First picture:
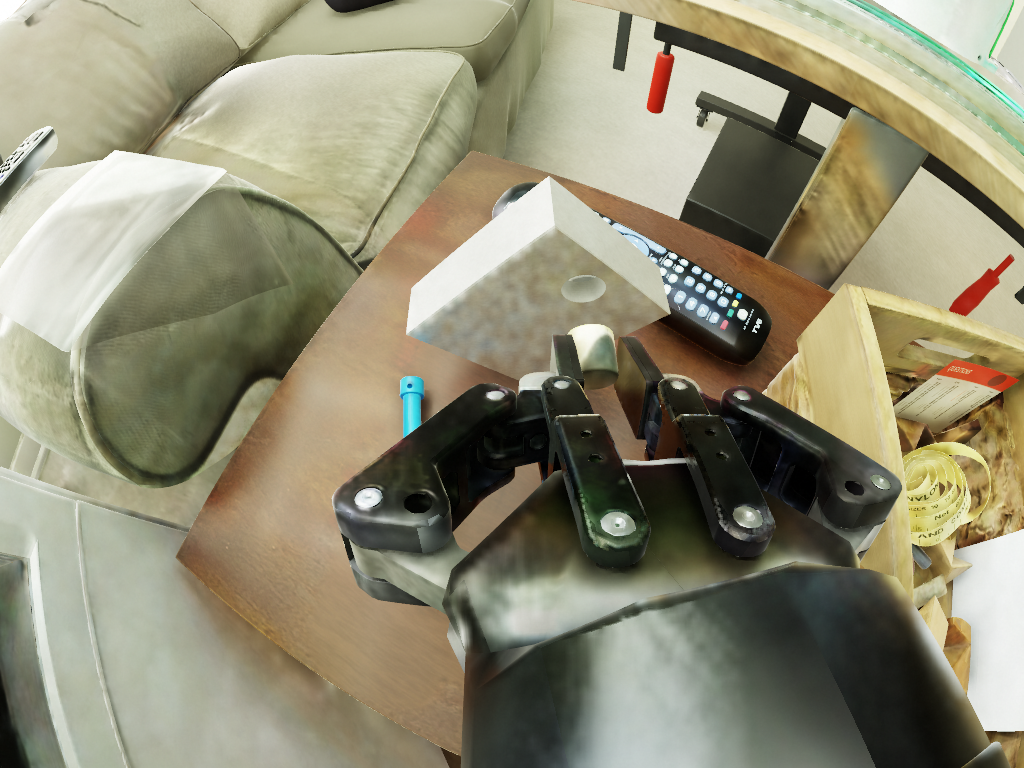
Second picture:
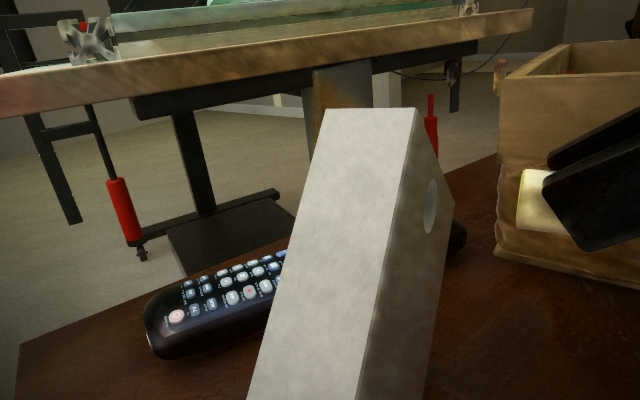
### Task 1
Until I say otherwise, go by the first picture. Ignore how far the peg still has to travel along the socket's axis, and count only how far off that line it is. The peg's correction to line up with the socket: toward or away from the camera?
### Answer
Away
